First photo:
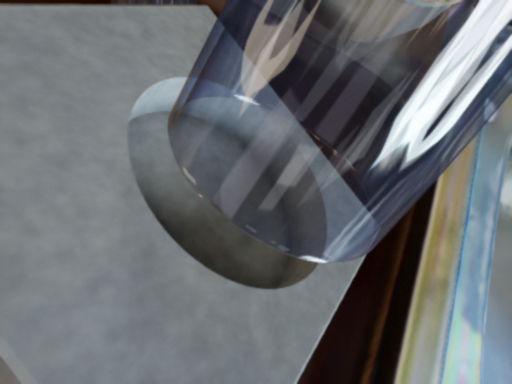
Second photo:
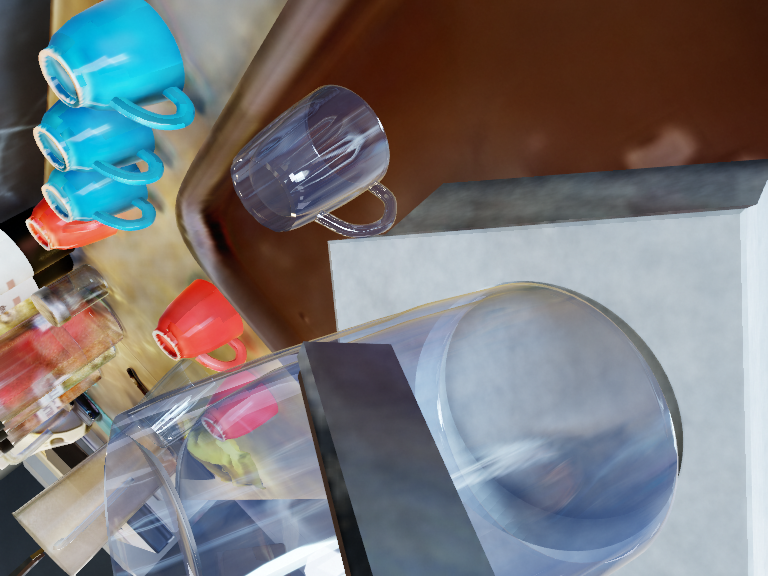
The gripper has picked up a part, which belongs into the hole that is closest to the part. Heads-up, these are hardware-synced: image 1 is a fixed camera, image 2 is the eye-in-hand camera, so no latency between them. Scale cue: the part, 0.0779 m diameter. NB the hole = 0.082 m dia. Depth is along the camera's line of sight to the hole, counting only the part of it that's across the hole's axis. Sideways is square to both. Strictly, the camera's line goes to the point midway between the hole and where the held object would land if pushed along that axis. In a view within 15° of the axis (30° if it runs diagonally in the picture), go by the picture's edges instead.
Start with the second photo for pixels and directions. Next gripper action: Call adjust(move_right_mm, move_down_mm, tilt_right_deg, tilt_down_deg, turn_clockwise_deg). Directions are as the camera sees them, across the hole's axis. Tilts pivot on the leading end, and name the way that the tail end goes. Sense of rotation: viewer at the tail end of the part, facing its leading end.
adjust(-6.1, 3.8, 15, 0, 0)
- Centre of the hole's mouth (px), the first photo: (242, 172)
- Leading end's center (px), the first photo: (279, 167)
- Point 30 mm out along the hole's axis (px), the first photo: (303, 120)
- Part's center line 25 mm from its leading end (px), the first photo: (321, 106)
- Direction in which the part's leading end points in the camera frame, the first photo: [-0.46, 0.68, 0.57]
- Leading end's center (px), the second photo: (536, 422)
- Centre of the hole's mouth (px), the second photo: (530, 417)
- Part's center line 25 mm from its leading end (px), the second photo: (474, 448)
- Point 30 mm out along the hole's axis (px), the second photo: (484, 454)
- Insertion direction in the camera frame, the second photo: [0.59, -0.14, 0.79]
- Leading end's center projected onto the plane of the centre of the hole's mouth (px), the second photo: (550, 409)
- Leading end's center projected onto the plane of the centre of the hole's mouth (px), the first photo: (258, 184)
